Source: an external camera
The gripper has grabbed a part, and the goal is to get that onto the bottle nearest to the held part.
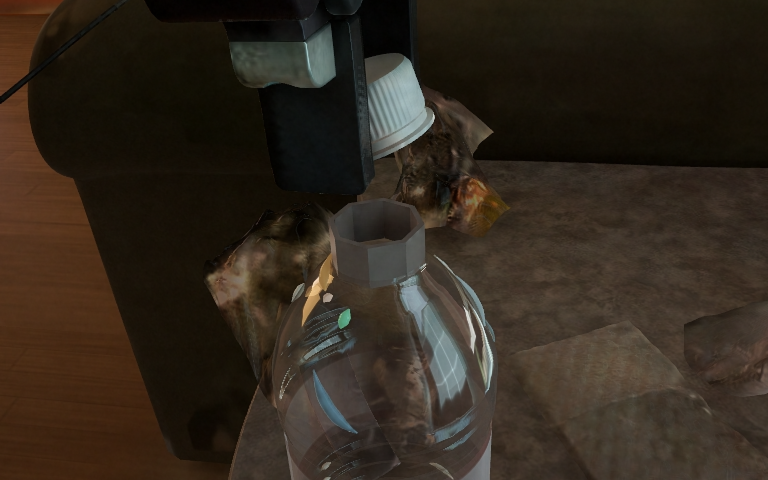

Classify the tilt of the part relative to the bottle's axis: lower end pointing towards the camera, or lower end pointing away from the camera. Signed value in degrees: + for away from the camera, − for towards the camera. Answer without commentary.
-7

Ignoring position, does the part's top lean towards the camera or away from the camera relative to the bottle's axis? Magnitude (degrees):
7 degrees away

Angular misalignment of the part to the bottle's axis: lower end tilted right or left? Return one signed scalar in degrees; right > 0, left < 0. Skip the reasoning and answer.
18

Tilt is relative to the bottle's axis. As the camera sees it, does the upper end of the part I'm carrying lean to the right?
No
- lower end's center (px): (373, 139)
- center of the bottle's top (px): (375, 221)
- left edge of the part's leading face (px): (312, 161)
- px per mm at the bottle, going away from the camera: 2.1
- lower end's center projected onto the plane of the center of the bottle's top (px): (378, 222)
